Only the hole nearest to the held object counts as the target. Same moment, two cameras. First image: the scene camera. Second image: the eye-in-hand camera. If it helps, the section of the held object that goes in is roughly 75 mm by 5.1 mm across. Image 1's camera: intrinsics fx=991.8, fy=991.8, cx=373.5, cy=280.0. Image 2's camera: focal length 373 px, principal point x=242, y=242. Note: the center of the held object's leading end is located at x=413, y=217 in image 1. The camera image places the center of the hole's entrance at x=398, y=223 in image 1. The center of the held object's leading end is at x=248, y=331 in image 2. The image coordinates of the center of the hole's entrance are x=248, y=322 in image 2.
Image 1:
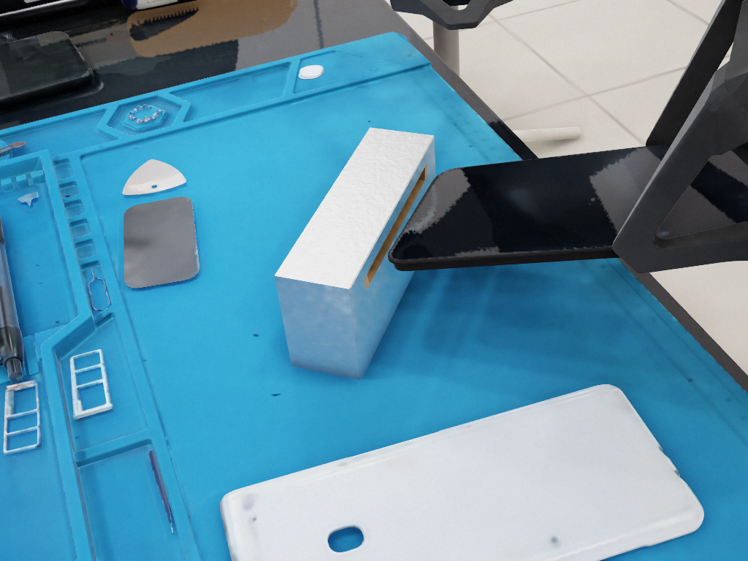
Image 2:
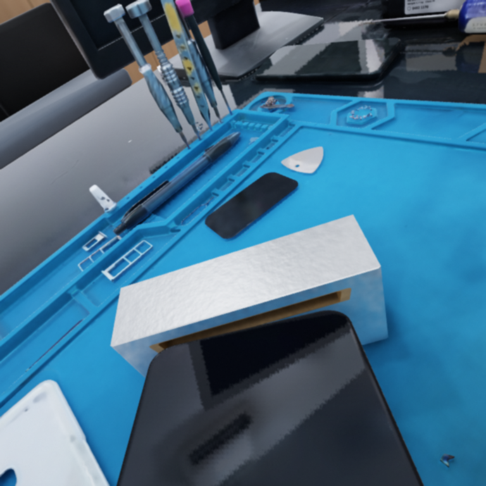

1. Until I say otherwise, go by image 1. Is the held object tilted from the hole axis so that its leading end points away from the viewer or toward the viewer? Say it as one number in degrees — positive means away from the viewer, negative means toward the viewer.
+10
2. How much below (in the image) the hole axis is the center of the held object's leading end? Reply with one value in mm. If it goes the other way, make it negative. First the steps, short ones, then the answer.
Leading end at x=413, y=217, hole at x=398, y=223
Gap along the axis ≈ 6.7 mm
Pushed straight in, it lands at x=398, y=215
Its miss has a component of 7.5 px toward the top of the picture
Scale that way ≈ 2.36 px/mm
Offset = 7.5 / 2.36 = 3.2 mm
So: -3.2
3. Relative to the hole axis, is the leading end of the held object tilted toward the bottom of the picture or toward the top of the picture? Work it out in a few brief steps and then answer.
Leading end at x=413, y=217
50 mm back along its center line: x=526, y=208
If it were straight, that would be at x=530, y=235
The difference has a component of 25.6 px toward the top of the picture
At about 2.49 px/mm, that's 25.6 / 2.49 = 10.3 mm
Its tail end leans asin(10.3 / 50) = 12° that way, so its leading end points toward the bottom of the picture
So: down
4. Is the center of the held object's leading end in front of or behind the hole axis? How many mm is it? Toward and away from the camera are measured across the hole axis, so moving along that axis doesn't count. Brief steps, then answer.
Image 1: leading end at x=413, y=217, hole at x=398, y=223
Image 2: leading end at x=248, y=331, hole at x=248, y=322
Let g be the gap along the axis, d the offset away from image 1's camera, and s the offset downward in image 1
s ≈ -3.2 mm
In image 1 it looks 5.9 mm out along the axis: 0.96 g + 0.29 d = 5.9
In image 2 it looks -0.4 mm across the axis (right is positive): 0.9 d - 0.44 s = -0.4
Solving: g = 6.8 mm, d = -2.0 mm
So: in front, 2.0 mm
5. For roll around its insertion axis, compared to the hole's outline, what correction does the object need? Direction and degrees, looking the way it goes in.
Counterclockwise 4°
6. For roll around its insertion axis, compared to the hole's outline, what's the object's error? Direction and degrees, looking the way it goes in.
Clockwise 4°
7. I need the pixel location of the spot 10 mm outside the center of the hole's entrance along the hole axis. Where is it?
x=420, y=226
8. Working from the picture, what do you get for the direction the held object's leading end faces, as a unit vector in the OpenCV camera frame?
[-0.88, 0.04, 0.47]
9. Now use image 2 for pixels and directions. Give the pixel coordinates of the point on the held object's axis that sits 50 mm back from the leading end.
x=254, y=459
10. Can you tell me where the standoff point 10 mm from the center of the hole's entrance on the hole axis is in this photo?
x=251, y=344
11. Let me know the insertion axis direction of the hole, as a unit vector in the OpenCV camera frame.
[-0.11, -0.66, 0.74]
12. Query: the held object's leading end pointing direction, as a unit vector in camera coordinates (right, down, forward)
[-0.02, -0.46, 0.89]
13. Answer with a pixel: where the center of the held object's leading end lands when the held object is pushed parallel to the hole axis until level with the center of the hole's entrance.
x=246, y=317
